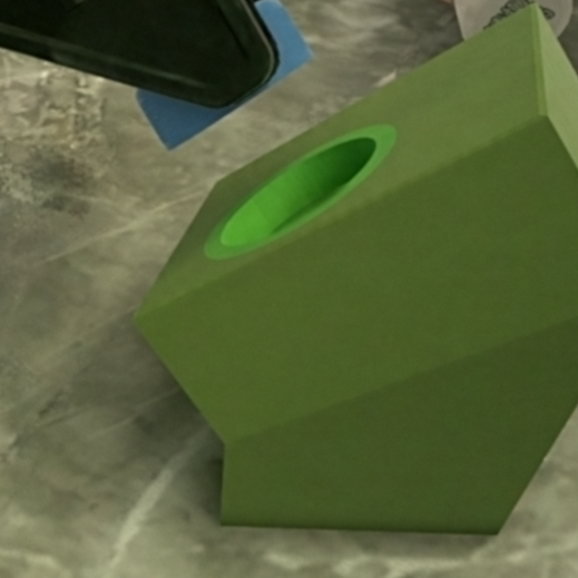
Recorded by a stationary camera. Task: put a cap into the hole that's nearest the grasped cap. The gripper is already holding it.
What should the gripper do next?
Swing the cap's back end 7° towards the camera, pivoting on its leading end. Shift the cap 7.7 mm towards the camera. Then guide it straight in.

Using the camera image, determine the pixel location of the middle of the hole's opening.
(295, 190)

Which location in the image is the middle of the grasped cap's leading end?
(239, 104)

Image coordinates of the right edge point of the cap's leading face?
(313, 55)

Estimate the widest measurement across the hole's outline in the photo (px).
184 px

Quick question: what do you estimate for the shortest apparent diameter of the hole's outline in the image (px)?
46 px

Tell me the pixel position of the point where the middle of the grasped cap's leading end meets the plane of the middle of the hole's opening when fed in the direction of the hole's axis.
(290, 182)

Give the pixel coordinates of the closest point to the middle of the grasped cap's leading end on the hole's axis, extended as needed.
(242, 110)

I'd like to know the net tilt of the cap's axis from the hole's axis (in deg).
8°
